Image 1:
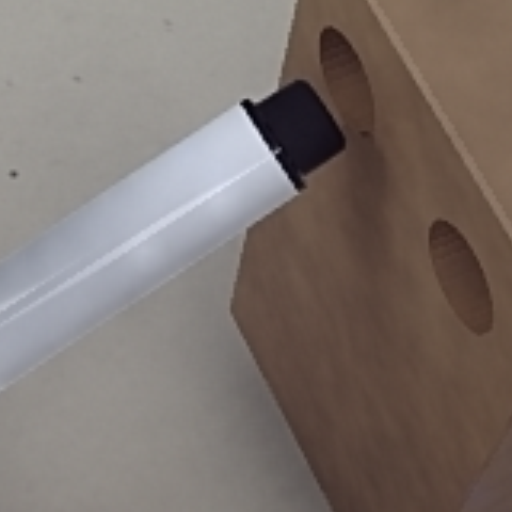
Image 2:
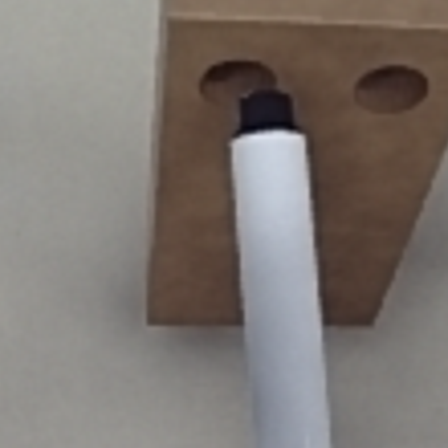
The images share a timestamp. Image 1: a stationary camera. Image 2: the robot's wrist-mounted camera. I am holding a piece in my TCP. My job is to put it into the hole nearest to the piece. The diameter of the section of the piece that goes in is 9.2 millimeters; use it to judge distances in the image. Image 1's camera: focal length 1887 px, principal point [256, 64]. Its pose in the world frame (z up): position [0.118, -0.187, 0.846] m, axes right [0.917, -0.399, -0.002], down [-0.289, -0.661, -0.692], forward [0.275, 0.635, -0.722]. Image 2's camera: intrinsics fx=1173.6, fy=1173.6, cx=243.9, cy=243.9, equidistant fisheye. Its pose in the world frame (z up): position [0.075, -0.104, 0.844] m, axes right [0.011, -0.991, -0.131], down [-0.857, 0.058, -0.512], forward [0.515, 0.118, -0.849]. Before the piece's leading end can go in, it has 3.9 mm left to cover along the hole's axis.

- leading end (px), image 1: [326, 110]
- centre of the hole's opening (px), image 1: [346, 82]
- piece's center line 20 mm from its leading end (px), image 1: [130, 239]
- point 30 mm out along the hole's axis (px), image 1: [27, 202]
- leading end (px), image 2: [264, 97]
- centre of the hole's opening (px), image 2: [237, 85]
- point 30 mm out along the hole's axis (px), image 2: [248, 286]
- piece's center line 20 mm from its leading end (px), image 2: [277, 252]
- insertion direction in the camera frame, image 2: [-0.05, -0.85, 0.52]
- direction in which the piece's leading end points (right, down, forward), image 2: [-0.08, -0.98, 0.17]
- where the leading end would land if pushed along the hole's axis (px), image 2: [262, 74]
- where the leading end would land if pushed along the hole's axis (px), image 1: [366, 94]

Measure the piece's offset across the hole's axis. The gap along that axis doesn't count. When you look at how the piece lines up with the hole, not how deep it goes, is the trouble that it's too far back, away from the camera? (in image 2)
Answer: No

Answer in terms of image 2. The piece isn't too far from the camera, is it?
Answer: No, it isn't.

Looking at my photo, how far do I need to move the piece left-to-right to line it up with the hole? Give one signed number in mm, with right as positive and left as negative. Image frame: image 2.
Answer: -3 mm

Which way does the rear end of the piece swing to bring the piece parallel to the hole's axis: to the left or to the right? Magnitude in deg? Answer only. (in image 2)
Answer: 0.9 degrees left

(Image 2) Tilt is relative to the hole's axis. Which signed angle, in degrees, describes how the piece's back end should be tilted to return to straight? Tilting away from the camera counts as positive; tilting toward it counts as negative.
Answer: -21.9°

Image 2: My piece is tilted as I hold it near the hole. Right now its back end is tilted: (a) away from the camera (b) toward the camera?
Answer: a

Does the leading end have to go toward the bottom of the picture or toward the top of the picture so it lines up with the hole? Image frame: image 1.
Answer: up

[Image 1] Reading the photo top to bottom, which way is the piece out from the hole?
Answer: Toward the bottom

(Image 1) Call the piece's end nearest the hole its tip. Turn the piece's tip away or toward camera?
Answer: away

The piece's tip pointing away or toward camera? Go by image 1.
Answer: toward
